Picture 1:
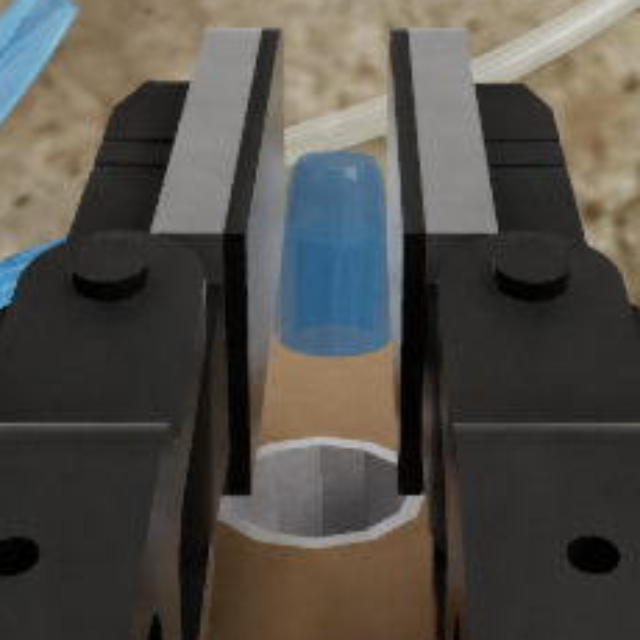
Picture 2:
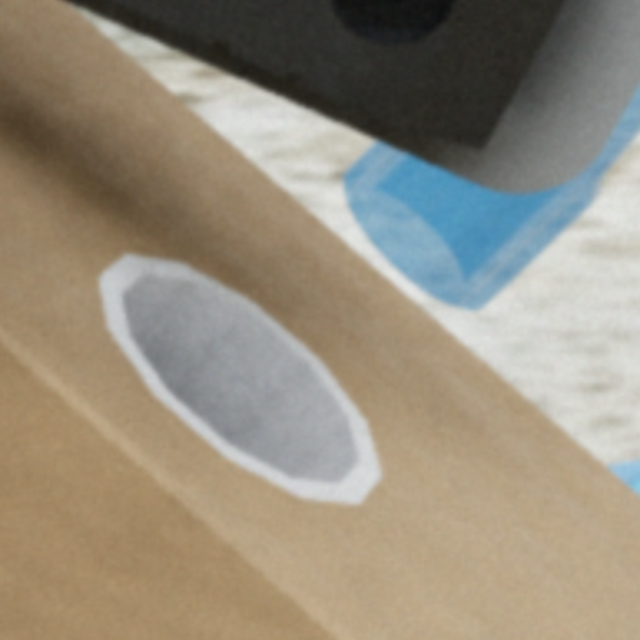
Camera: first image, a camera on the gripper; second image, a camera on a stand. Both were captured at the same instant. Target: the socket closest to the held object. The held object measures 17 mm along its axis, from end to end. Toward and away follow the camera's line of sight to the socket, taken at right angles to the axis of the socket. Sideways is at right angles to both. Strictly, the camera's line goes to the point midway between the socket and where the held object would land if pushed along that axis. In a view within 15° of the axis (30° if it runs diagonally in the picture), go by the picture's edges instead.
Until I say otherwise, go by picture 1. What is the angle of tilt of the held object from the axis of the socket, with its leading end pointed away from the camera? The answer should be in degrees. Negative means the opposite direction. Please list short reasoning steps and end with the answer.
If it were straight, the held object would be seen about 67° from end-on
It's seen about 71° from end-on
Its rear end leans 71 - 67 = 4° farther from the camera, so its leading end points closer to the camera
Answer: -4

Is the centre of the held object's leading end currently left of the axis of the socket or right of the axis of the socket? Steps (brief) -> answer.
Leading end at (334,338), socket at (318,488)
Gap along the axis ≈ 13.9 mm
Pushed straight in, it lands at (335,477)
Its miss has a component of 17.1 px right
Scale that way ≈ 10.59 px/mm
Offset = 17.1 / 10.59 = 1.6 mm
Answer: right

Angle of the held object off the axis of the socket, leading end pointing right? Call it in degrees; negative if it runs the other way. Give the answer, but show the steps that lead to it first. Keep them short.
Leading end at (334,338)
10 mm back along its center line: (335,233)
If it were straight, that would be at (333,235)
The difference has a component of 2.0 px right
At about 10.7 px/mm, that's 2.0 / 10.7 = 0.2 mm
Its rear end leans asin(0.2 / 10) = 1° that way, so its leading end points left
Answer: -1

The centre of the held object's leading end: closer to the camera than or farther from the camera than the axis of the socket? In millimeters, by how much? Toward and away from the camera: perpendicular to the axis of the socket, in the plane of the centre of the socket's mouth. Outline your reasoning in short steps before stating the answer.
Picture 1: leading end at (334,338), socket at (318,488)
Picture 2: leading end at (412,241), socket at (240,376)
Let g be the gap along the axis, d the offset away from picture 1's camera, and s the offset to the right in picture 1
s ≈ 1.6 mm
In picture 1 it looks 13.2 mm out along the axis: 0.88 g + 0.47 d = 13.2
In picture 2 it looks 2.4 mm across the axis (right is positive): 0.97 d + 0.26 s = 2.4
Solving: g = 13.9 mm, d = 2.0 mm
Answer: farther, 2.0 mm
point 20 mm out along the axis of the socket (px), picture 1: (316,284)
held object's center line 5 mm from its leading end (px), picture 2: (471,183)
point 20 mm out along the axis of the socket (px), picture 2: (450,133)
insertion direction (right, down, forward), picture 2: [-0.56, 0.72, 0.41]
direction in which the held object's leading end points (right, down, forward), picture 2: [-0.61, 0.67, 0.41]
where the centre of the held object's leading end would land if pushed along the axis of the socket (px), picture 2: (267,408)

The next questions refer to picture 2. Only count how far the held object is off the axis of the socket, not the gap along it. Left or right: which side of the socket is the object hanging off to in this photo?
right

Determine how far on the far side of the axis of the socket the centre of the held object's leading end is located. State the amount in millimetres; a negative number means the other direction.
-1.0

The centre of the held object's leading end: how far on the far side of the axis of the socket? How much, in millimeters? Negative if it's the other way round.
-1.0
